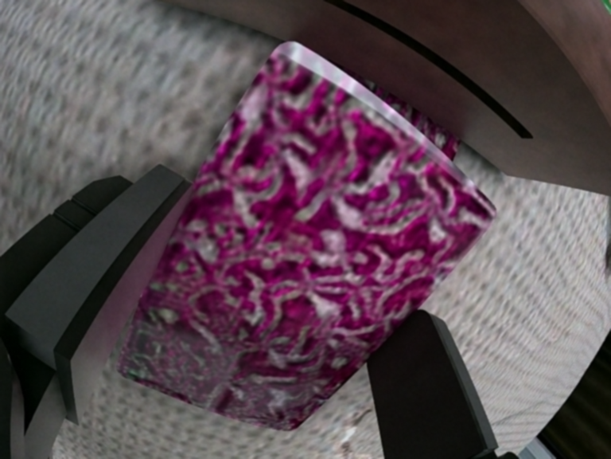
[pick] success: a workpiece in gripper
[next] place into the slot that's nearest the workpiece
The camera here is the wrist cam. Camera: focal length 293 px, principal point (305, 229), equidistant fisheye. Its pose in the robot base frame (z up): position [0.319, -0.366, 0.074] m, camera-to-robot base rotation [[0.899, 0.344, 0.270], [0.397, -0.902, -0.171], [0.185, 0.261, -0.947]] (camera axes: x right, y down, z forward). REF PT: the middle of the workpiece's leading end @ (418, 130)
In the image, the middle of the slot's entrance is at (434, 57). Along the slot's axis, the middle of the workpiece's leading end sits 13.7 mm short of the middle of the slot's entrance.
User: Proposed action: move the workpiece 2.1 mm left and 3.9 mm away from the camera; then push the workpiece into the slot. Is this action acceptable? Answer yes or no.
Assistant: No. That move goes the wrong way. Swing the workpiece's tail end 11° right and 2° towards the camera, pivoting on its leading end. Shift the workpiece 2.1 mm left and 3.9 mm towards the camera. Then guide it straight in.

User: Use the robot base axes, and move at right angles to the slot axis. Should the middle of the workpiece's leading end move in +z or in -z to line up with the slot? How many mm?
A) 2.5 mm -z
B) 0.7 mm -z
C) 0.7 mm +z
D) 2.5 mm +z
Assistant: D

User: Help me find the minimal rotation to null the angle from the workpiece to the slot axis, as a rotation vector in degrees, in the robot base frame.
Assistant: [-7, 0, 9]

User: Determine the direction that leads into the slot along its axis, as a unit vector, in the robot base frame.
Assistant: [0.00, 1.00, 0.00]
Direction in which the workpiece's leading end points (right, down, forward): [0.55, -0.80, -0.24]
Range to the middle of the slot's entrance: 5.7 cm
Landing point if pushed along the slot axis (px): (441, 70)
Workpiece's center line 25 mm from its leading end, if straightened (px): (363, 255)
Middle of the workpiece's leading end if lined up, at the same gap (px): (409, 119)
